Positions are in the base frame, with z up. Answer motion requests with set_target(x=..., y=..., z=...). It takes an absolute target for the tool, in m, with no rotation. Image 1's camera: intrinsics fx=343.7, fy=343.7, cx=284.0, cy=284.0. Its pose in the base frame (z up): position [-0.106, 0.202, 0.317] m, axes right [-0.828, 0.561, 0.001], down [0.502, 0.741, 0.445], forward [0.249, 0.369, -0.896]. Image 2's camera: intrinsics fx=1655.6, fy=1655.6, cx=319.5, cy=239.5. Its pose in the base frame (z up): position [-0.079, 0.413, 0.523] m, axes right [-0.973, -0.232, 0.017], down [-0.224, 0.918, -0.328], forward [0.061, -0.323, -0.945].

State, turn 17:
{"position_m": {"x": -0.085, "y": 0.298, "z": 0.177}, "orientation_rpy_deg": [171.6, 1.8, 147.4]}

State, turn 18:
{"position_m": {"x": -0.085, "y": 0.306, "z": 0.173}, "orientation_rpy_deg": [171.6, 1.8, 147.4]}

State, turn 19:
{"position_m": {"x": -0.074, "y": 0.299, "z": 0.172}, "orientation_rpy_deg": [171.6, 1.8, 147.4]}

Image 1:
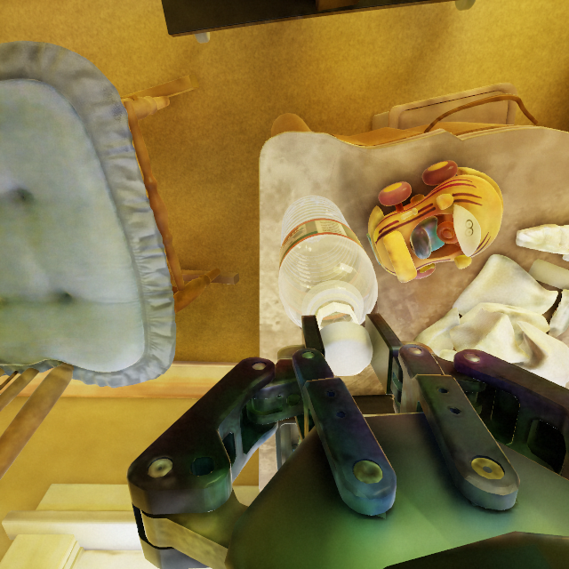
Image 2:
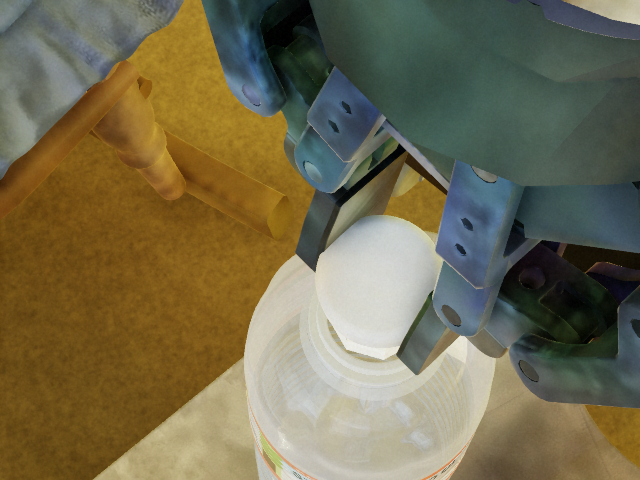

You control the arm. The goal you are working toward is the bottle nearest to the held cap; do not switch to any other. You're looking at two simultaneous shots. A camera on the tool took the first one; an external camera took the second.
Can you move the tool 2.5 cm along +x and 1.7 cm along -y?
set_target(x=-0.049, y=0.282, z=0.172)

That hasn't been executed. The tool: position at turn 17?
{"x": -0.085, "y": 0.298, "z": 0.177}

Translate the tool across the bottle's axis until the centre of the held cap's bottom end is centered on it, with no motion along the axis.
set_target(x=-0.074, y=0.299, z=0.172)

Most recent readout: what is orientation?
[171.6, 1.8, 147.4]
